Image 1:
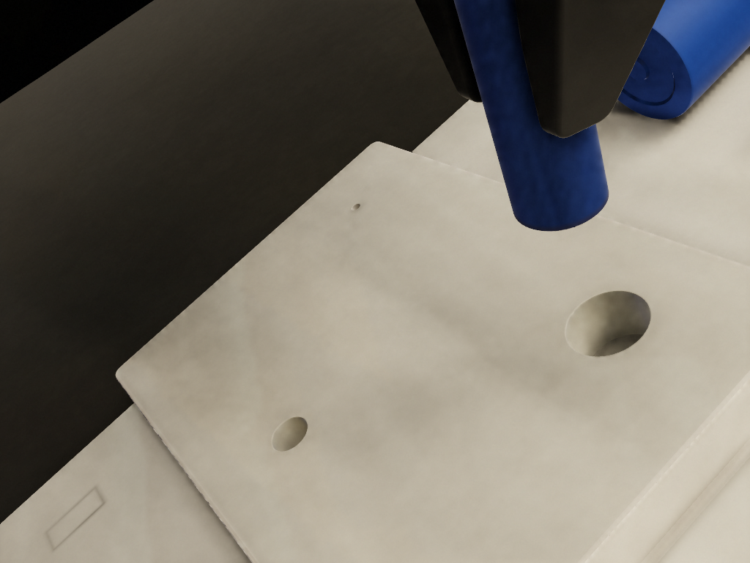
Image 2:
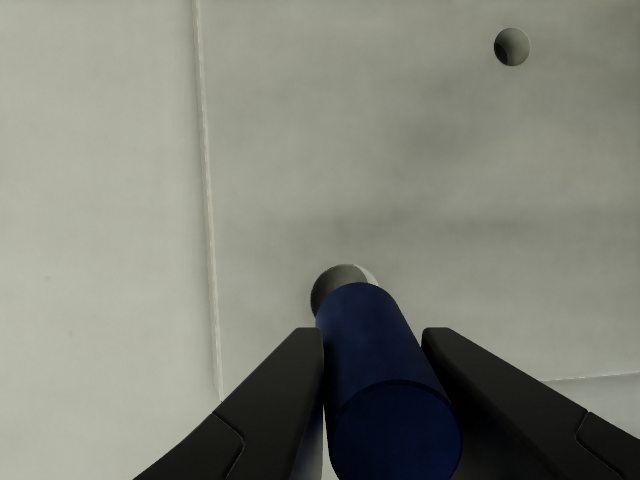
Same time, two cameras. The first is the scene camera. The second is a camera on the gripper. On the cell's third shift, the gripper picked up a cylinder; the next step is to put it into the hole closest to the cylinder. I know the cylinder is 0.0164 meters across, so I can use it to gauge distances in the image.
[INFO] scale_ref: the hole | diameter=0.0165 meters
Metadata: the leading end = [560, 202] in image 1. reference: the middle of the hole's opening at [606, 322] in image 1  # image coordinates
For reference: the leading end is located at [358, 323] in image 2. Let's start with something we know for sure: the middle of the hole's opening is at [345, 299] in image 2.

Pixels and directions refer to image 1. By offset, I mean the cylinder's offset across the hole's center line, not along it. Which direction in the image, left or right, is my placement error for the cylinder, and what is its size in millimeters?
Right, 1.7 mm
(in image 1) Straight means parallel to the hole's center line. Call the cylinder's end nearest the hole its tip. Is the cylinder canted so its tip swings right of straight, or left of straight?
Left
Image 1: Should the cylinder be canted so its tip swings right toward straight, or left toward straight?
Right
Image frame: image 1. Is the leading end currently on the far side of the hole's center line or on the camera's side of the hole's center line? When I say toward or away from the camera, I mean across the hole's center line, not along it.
camera's side
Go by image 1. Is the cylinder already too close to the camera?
Yes
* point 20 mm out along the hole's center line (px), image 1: [573, 251]
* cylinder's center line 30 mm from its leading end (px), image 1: [524, 46]
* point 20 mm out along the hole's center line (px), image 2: [361, 311]
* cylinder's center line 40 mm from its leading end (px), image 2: [386, 413]
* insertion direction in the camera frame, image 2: [-0.12, -0.04, 0.99]
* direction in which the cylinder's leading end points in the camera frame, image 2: [-0.04, -0.18, 0.98]
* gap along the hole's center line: 33.2 mm
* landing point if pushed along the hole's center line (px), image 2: [333, 300]
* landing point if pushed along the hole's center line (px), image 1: [619, 327]
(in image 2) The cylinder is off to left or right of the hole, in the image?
Left
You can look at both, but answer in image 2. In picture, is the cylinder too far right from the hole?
No
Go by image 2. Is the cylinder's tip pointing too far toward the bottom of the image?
No
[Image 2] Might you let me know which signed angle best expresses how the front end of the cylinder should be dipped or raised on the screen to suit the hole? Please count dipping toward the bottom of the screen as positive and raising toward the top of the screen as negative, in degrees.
+8°
